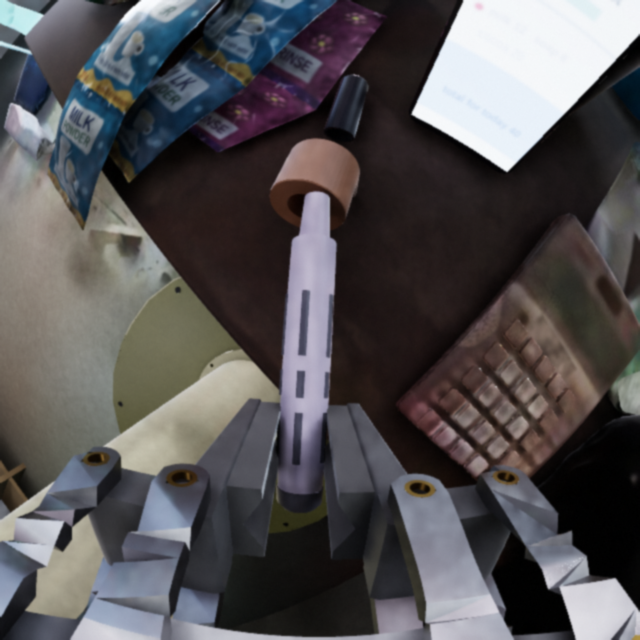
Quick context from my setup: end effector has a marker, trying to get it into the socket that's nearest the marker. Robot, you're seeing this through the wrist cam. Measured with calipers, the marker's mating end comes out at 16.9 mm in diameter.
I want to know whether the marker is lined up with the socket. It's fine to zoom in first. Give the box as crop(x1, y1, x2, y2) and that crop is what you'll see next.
crop(160, 150, 440, 430)
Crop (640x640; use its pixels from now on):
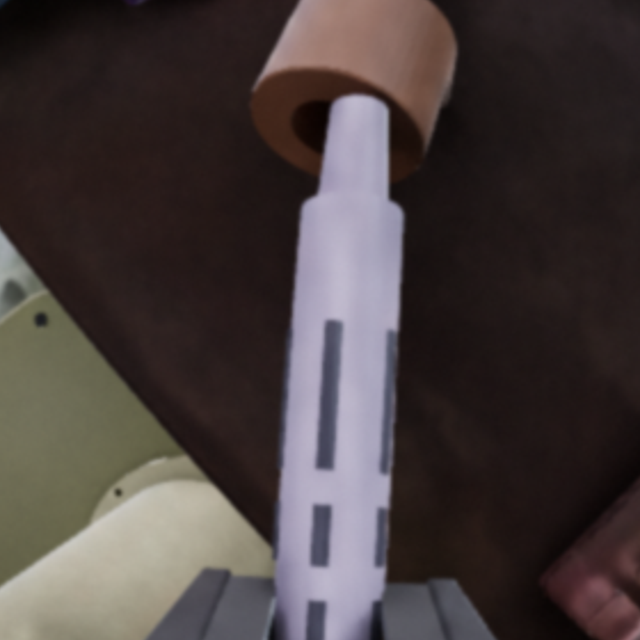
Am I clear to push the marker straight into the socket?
No. Swing the marker's rear end 15 degrees left and 6 degrees closer to the camera, pivoting on its leading end. Shift the marker 2.6 mm left and 11.7 mm farther from the camera. Then slide it straight in.
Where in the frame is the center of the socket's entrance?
(335, 132)
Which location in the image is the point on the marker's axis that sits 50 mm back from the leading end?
(341, 389)
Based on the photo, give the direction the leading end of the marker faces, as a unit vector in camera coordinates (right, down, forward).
[0.06, -0.99, 0.15]
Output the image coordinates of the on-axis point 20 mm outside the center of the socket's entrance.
(301, 216)
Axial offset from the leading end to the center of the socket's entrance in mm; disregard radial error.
1.8 mm
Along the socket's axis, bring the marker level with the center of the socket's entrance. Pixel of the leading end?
(362, 102)
